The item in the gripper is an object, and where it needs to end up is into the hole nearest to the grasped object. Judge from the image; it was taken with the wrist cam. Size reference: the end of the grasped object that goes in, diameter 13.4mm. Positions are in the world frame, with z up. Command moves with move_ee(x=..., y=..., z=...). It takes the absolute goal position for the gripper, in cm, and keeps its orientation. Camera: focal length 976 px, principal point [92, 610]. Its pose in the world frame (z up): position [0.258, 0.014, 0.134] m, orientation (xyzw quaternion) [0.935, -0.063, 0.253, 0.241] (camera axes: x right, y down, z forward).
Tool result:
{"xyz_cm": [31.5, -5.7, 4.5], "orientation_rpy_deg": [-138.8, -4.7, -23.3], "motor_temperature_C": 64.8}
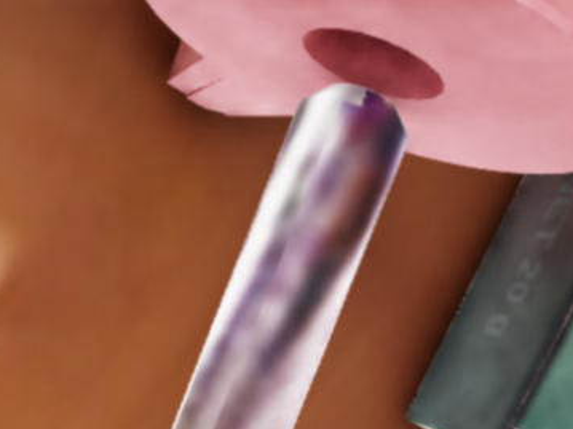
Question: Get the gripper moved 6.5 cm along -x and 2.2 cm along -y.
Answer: move_ee(x=25.0, y=-7.9, z=4.5)
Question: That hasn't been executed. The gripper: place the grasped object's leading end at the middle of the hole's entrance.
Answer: move_ee(x=31.2, y=-5.4, z=4.9)
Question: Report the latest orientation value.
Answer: [-138.8, -4.7, -23.3]
